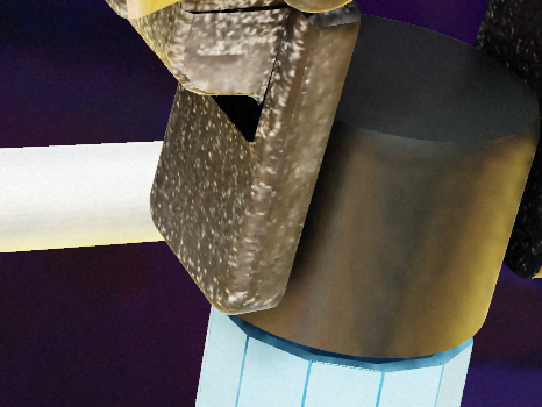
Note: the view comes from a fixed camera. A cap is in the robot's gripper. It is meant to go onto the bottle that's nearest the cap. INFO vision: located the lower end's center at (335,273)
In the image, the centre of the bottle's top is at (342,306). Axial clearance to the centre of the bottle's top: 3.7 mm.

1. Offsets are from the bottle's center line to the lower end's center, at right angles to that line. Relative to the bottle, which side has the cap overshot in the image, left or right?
Left

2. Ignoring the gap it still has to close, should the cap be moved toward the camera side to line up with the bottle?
Yes

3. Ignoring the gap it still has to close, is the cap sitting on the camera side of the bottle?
No

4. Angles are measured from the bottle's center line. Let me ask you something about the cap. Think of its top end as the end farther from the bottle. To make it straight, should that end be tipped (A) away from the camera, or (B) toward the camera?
A

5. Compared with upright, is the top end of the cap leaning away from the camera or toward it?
toward

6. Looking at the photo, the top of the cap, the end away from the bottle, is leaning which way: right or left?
right

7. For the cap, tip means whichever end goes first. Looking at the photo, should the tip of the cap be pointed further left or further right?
It should be pointed further right.

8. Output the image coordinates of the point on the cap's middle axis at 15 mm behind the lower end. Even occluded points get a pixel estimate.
(361,162)

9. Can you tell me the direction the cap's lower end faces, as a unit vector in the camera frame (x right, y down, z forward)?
[-0.18, 0.91, 0.37]

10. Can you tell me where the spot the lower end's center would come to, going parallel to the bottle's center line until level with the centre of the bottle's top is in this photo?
(330,301)

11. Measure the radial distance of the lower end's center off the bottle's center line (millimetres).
1.8 mm
